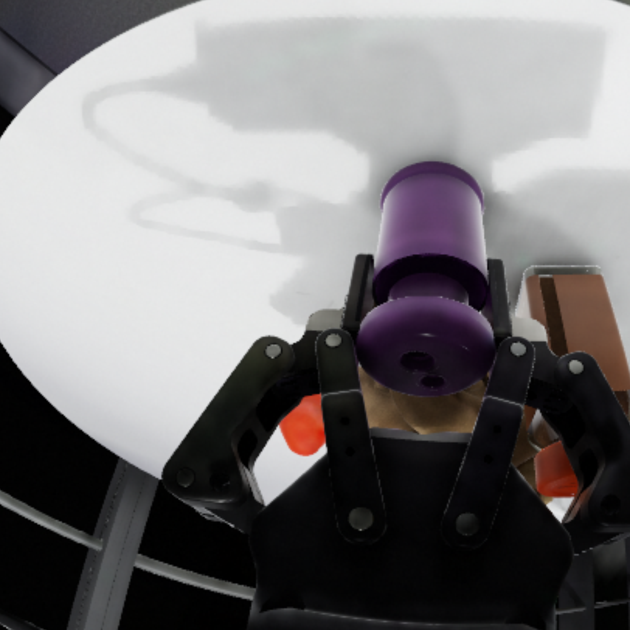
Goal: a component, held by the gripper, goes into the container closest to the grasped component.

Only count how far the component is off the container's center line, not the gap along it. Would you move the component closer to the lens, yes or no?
Yes
